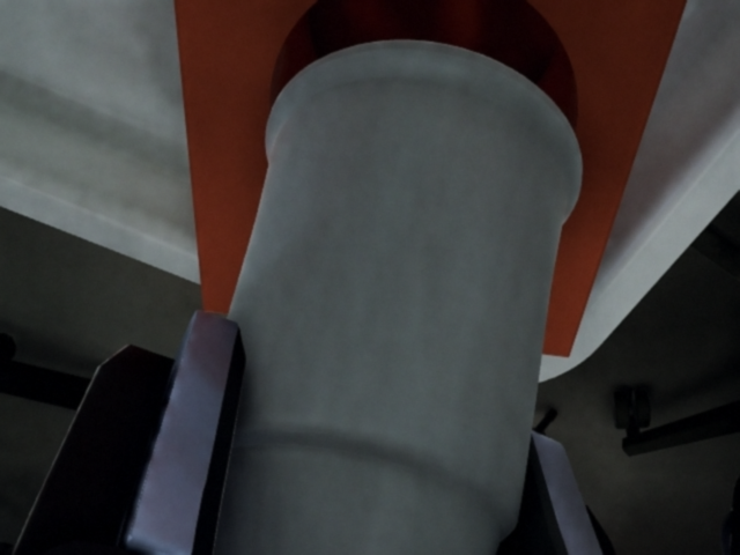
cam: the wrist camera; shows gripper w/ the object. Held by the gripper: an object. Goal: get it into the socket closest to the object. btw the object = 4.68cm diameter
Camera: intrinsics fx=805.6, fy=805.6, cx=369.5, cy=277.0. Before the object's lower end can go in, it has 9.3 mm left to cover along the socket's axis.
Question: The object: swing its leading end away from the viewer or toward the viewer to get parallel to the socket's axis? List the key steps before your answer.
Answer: If it were straight, the object would be seen about 32° from end-on
It's seen about 48° from end-on
Its rear end leans 48 - 32 = 16° away from the viewer, so its leading end points toward the viewer
Answer: away
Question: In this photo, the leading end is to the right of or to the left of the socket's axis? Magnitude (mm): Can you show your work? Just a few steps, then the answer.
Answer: Leading end at [421, 162], socket at [420, 119]
Gap along the axis ≈ 9.3 mm
Pushed straight in, it lands at [425, 131]
Its miss has a component of 5.7 px to the right
Scale that way ≈ 6.35 px/mm
Offset = 5.7 / 6.35 = 0.9 mm
Answer: right, 0.9 mm
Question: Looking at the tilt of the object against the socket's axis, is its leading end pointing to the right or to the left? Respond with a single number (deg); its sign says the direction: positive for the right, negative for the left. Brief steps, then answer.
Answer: Leading end at [421, 162]
50 mm back along its center line: [353, 482]
If it were straight, that would be at [391, 424]
The difference has a component of 31.8 px to the left
At about 9.15 px/mm, that's 31.8 / 9.15 = 3.5 mm
Its rear end leans asin(3.5 / 50) = 4° that way, so its leading end points to the right
Answer: 4
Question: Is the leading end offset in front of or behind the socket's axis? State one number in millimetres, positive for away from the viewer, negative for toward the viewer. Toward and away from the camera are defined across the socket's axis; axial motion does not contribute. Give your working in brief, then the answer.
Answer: Leading end at [421, 162], socket at [420, 119]
Gap along the axis ≈ 9.3 mm
Pushed straight in, it lands at [425, 131]
Its miss has a component of 11.4 px away from the viewer
Scale that way ≈ 5.61 px/mm
Offset = 11.4 / 5.61 = 2.0 mm
Answer: 2.0
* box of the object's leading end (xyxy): [270, 36, 582, 256]
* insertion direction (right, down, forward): [0.11, -0.65, 0.76]
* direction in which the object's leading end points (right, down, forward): [0.19, -0.82, 0.54]
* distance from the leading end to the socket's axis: 2.2 mm
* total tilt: 16 deg
